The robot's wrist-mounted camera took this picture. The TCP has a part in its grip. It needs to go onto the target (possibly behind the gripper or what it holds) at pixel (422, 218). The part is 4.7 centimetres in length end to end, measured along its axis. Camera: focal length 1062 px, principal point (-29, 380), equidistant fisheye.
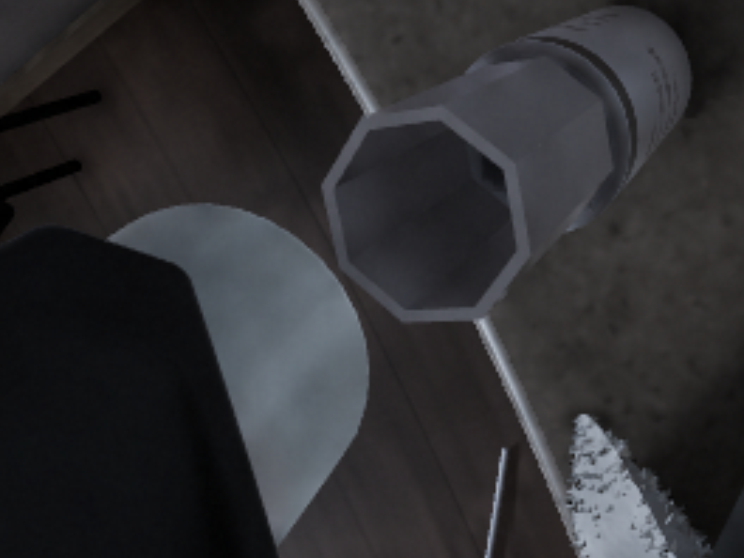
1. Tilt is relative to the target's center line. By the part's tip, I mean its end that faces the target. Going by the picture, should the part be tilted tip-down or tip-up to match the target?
tip-down
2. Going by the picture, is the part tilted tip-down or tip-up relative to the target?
tip-up
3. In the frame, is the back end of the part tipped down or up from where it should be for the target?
down
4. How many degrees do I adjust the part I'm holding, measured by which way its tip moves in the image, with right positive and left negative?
7°
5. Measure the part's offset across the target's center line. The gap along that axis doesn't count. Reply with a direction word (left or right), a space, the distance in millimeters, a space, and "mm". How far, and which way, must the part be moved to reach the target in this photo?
right 9.0 mm
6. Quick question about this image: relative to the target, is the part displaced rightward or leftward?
It's displaced leftward.
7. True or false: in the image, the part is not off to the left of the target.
False
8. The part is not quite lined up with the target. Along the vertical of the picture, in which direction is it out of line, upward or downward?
Downward
